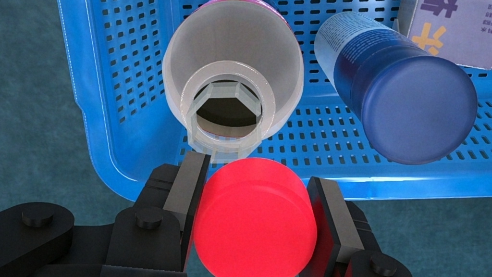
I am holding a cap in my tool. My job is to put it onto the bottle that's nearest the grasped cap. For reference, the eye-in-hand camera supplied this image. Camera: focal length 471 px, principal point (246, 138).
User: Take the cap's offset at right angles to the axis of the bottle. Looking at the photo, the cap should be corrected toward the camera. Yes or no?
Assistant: Yes

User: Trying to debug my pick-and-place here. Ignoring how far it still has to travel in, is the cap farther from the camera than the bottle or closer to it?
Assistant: Farther

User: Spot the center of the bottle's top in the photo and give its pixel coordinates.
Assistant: (224, 129)

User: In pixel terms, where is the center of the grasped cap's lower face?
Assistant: (254, 206)

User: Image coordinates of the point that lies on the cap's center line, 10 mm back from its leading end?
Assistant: (254, 225)

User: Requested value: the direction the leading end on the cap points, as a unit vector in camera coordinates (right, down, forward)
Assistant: [0.00, -0.35, 0.94]

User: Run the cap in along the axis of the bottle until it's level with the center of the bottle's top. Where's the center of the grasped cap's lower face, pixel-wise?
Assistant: (254, 170)

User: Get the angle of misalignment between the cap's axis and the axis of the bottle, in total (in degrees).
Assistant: 1
